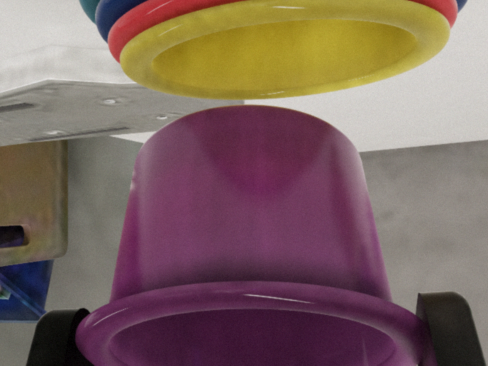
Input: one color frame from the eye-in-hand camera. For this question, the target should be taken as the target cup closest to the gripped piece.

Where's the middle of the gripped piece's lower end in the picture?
[247, 166]

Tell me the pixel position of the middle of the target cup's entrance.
[281, 68]

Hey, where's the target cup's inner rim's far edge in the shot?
[279, 96]

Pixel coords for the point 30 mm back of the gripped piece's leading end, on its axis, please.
[249, 306]

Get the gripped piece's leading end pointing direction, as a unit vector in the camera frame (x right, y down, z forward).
[0.02, -0.76, 0.65]

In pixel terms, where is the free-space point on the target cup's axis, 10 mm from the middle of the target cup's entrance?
[285, 116]

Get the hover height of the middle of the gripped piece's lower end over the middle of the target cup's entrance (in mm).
18.8 mm

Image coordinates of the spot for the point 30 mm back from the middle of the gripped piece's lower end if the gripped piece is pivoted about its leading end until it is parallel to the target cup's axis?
[257, 313]

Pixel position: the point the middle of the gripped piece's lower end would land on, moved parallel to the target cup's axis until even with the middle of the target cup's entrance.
[241, 82]

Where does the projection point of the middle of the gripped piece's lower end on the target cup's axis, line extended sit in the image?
[289, 159]

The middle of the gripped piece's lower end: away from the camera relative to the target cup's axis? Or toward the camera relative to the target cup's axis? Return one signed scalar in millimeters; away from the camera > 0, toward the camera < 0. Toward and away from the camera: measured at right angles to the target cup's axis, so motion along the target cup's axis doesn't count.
9.7

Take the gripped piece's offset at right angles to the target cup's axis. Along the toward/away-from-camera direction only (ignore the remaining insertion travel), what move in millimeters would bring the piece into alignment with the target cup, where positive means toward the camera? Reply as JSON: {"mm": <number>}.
{"mm": 9.7}

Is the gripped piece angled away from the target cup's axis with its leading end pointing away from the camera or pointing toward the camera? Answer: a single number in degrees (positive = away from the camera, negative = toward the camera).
28.0

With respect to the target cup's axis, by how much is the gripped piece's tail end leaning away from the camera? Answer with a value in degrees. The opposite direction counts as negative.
-28.0

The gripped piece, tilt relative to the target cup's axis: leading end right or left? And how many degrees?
Right, 1.6°
